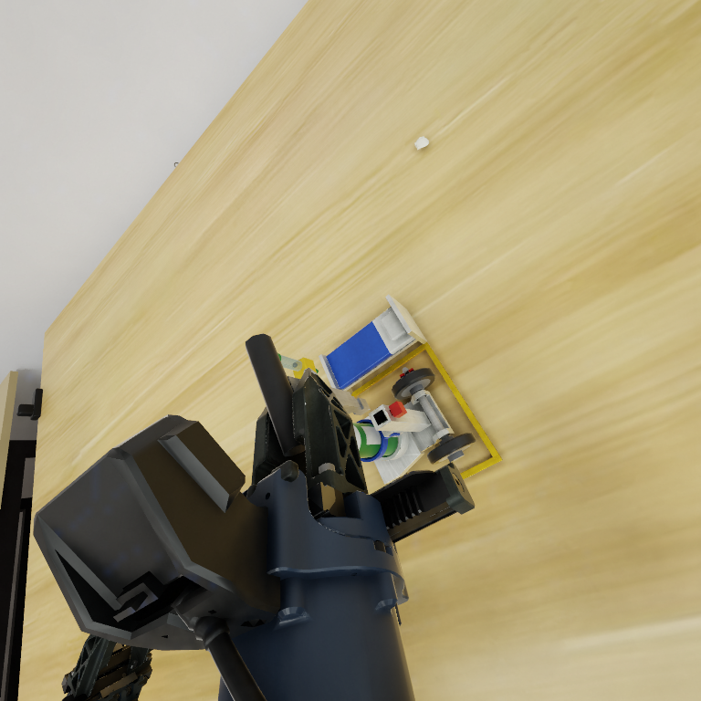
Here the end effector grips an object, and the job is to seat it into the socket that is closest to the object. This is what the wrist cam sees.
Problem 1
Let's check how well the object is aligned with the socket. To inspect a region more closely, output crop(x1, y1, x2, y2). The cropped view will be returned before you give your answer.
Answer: crop(310, 350, 410, 450)
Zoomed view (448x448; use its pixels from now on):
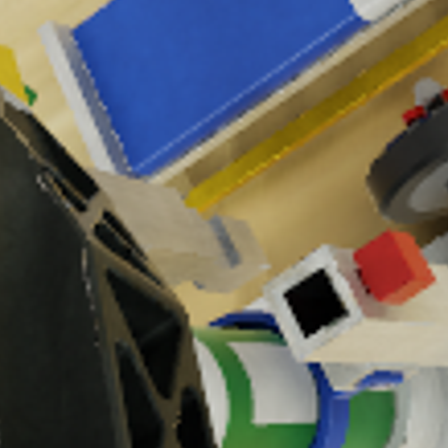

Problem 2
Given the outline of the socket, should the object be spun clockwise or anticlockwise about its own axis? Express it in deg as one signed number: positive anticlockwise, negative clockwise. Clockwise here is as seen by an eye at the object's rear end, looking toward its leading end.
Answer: 0

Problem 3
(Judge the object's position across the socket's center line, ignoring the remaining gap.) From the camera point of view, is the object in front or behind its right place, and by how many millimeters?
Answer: Behind, 4 mm

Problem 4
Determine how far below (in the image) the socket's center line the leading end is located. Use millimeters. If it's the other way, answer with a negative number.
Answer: -6

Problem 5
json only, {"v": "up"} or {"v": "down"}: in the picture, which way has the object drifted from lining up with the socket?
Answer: {"v": "up"}

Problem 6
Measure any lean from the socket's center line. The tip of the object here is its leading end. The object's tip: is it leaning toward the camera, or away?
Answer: away

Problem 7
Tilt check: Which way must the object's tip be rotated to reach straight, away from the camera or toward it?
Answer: The tip must be rotated 5° toward the camera.
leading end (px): (246, 259)
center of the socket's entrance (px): (310, 302)
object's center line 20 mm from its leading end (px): (193, 249)
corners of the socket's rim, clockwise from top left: (275, 292), (320, 262), (347, 313), (300, 343)
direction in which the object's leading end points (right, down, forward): [0.45, 0.23, 0.86]
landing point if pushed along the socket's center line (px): (295, 266)
